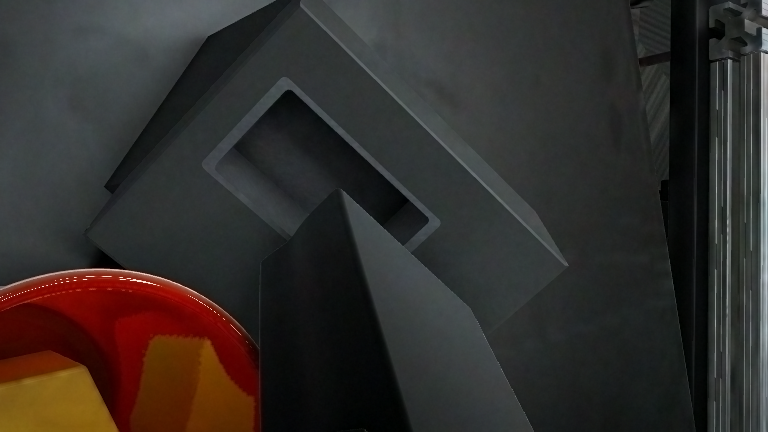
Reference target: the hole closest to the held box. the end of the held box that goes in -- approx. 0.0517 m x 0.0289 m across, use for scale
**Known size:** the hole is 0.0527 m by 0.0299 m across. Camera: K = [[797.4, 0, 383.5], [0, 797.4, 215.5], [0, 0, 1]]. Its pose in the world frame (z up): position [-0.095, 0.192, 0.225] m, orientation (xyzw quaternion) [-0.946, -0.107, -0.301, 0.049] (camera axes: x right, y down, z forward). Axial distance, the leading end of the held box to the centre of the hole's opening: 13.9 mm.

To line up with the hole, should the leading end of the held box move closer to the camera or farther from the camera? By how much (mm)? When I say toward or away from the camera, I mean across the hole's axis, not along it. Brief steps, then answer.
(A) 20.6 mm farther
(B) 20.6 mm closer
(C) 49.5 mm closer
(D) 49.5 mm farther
Leading end at (368, 286), hole at (323, 194)
Gap along the axis ≈ 13.9 mm
Pushed straight in, it lands at (366, 263)
Its miss has a component of 69.5 px farther from the camera
Scale that way ≈ 3.37 px/mm
Offset = 69.5 / 3.37 = 20.6 mm
=> B
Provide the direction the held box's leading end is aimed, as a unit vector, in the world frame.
[0.32, 0.47, -0.82]
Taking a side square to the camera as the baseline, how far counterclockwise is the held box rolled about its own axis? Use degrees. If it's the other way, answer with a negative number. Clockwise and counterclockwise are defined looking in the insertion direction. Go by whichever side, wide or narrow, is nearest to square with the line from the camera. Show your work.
Across its leading end, its midline runs from (329, 322) to (407, 249)
Square to the camera, that would run from (315, 301) to (421, 271)
So it's rolled about 30° counterclockwise
=> 30
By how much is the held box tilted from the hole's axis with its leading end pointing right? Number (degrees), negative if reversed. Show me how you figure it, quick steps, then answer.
Leading end at (368, 286)
50 mm back along its center line: (397, 392)
If it were straight, that would be at (376, 397)
The difference has a component of 21.7 px right
At about 4.89 px/mm, that's 21.7 / 4.89 = 4.4 mm
Its rear end leans asin(4.4 / 50) = 5° that way, so its leading end points left
=> -5
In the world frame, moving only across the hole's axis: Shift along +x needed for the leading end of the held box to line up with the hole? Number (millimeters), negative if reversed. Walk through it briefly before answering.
Move right ≈ -11.5 mm, along [0.82, 0.20, 0.54]
Move farther from the camera ≈ -20.6 mm, along [0.42, -0.84, -0.33]
x: -11.5 × 0.82 + -20.6 × 0.42 = -18.1 mm
=> -18.1
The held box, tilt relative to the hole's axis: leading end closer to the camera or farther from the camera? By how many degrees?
1 deg farther
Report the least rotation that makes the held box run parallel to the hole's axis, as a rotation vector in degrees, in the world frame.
[3, -4, -1]
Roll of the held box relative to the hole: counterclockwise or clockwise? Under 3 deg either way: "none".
none
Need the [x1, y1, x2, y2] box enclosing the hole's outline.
[211, 87, 431, 290]
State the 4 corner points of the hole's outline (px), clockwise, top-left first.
(288, 87), (431, 220), (355, 290), (211, 167)
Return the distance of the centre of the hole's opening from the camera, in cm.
21.4 cm
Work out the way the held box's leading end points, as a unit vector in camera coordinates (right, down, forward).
[-0.14, -0.35, 0.93]
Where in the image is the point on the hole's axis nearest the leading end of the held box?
(322, 213)
